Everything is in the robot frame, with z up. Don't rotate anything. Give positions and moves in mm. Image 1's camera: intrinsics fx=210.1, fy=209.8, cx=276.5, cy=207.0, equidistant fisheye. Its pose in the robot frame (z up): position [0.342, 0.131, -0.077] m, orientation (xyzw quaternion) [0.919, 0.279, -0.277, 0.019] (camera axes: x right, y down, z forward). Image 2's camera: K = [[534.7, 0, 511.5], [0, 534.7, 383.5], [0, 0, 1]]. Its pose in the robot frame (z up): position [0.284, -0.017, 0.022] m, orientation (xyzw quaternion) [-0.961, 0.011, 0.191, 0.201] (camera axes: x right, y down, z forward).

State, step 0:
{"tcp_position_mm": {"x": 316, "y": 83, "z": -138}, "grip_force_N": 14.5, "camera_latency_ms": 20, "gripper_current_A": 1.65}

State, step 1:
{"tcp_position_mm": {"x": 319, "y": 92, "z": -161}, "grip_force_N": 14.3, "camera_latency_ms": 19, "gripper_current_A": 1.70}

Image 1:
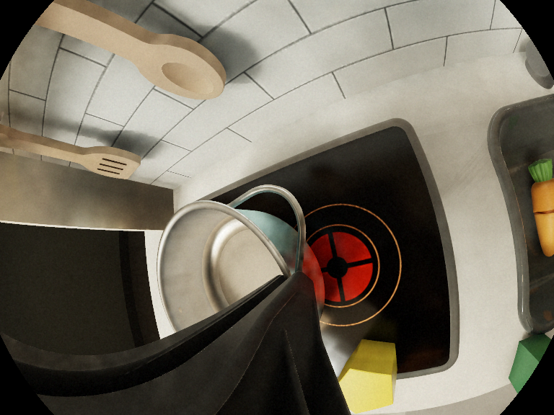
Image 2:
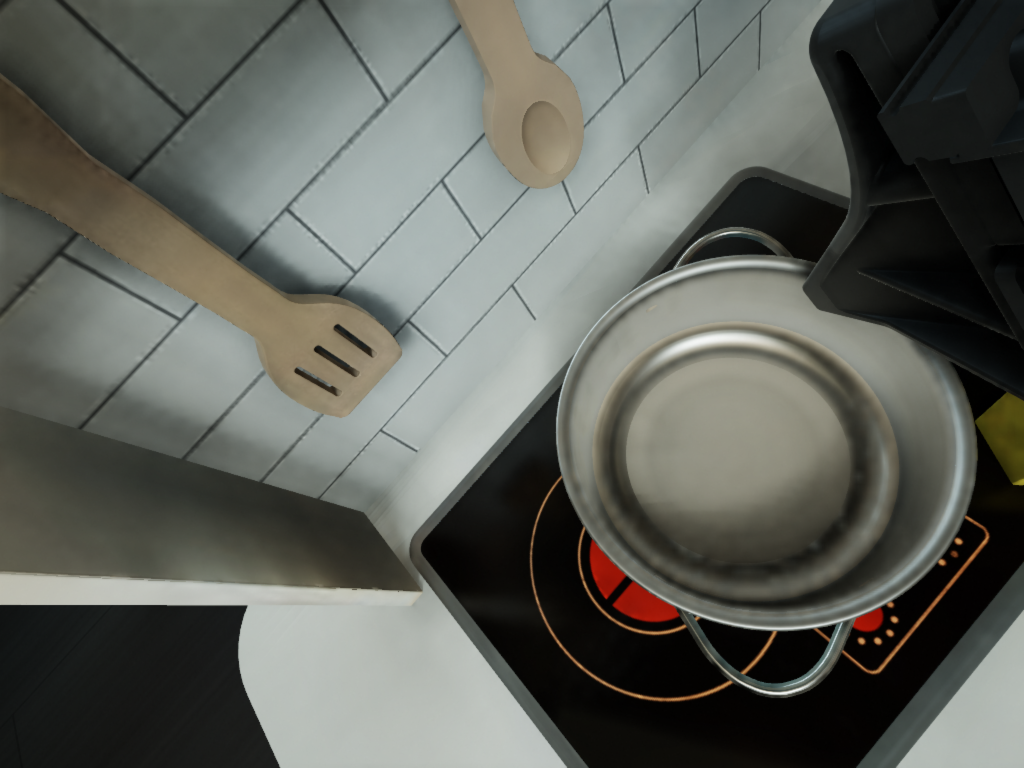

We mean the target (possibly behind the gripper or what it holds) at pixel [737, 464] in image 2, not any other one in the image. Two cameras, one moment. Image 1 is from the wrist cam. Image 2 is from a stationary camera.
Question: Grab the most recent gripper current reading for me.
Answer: 1.70 A
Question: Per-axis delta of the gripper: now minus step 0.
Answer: {"x": 3, "y": 9, "z": -23}
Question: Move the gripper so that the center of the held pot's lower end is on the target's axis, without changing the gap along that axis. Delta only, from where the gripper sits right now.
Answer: {"x": 2, "y": 0, "z": 0}
